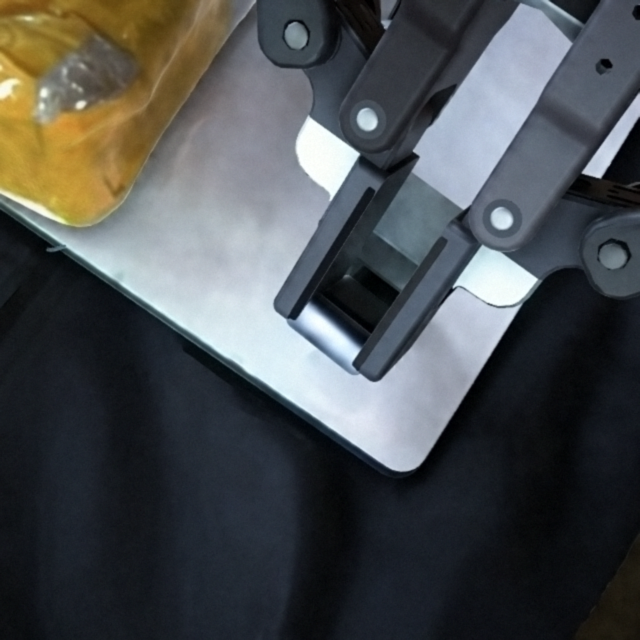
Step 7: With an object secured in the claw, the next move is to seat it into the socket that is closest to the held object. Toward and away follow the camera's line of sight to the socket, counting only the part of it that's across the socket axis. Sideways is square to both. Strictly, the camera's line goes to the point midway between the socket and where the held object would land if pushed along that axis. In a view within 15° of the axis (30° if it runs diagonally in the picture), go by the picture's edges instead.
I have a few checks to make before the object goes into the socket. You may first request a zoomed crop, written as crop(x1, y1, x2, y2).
crop(210, 220, 470, 480)
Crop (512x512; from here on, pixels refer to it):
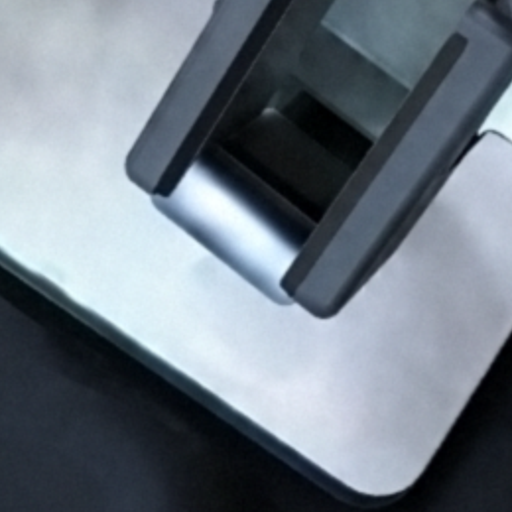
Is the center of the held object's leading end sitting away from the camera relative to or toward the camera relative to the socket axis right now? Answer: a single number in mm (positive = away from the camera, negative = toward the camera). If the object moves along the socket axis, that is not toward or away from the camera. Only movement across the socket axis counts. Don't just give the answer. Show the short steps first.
Leading end at x=294, y=165, socket at x=322, y=143
Gap along the axis ≈ 10.9 mm
Pushed straight in, it lands at x=338, y=118
Its miss has a component of 29.5 px toward the camera
Scale that way ≈ 6.31 px/mm
Offset = 29.5 / 6.31 = 4.7 mm
Final answer: -4.7
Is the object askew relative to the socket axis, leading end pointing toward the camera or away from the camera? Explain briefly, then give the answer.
If it were straight, the object would be seen about 43° from end-on
It's seen about 22° from end-on
Its back end leans 43 - 22 = 21° toward the camera, so its leading end points away from the camera
Final answer: away
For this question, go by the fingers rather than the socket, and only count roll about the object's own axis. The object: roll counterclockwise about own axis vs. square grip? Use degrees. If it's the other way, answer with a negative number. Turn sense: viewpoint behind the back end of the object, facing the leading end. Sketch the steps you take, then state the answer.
Across its leading end, its midline runs from x=249, y=129 to x=340, y=201
Square in the fingers, that would run from x=248, y=131 to x=341, y=199
So it's rolled about 2° clockwise
Final answer: -2
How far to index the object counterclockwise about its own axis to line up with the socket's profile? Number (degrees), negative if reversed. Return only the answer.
2
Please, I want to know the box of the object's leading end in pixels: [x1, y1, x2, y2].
[229, 101, 362, 228]
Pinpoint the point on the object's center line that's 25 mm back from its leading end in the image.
x=229, y=229
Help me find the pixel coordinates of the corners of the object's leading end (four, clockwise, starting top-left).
x=270, y=101, x=362, y=173, x=319, y=228, x=229, y=157
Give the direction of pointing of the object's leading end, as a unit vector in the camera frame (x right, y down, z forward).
[0.30, -0.27, 0.91]
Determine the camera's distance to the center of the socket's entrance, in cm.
21.6 cm
